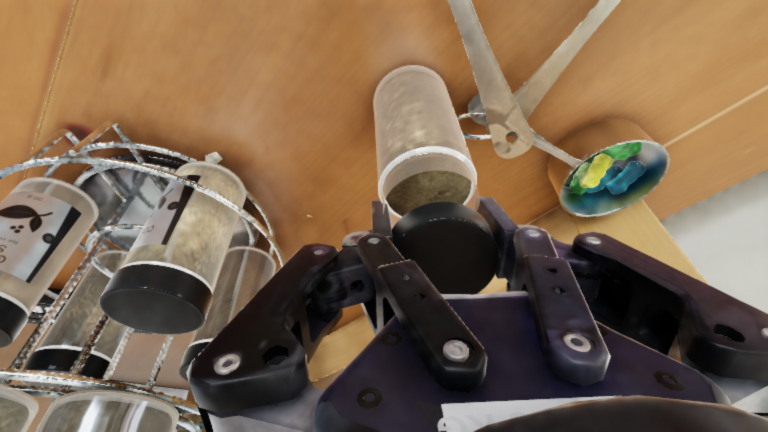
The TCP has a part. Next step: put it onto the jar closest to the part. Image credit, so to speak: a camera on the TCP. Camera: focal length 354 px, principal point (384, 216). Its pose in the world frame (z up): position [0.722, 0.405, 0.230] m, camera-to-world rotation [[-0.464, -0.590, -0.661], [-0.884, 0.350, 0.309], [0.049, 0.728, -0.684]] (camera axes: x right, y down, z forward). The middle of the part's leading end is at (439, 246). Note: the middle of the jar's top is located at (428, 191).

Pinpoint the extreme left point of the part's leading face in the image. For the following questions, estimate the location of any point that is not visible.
(388, 256)
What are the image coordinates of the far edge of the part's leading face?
(446, 284)
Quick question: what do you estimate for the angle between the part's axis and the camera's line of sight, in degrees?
37 deg
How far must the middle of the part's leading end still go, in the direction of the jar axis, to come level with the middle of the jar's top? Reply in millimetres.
18.4 mm
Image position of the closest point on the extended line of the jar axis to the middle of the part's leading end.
(434, 223)
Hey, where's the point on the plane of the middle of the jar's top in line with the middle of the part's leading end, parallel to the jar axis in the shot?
(433, 215)
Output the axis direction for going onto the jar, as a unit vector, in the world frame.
[0.00, 0.00, -1.00]
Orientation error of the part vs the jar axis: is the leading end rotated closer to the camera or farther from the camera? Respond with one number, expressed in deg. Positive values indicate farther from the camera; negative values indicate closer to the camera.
15
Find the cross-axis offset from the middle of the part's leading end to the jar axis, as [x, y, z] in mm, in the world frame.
[15.3, -3.8, 0.0]
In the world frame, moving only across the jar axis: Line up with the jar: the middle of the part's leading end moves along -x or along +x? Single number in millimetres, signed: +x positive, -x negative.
15.3
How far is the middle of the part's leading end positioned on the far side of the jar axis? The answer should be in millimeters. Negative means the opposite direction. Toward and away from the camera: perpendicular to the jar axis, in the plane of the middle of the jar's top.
15.7
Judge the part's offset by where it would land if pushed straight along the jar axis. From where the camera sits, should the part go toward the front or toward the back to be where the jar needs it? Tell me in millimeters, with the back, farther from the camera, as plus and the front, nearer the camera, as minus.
-15.7 mm
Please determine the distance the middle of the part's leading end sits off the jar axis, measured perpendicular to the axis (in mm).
15.7 mm
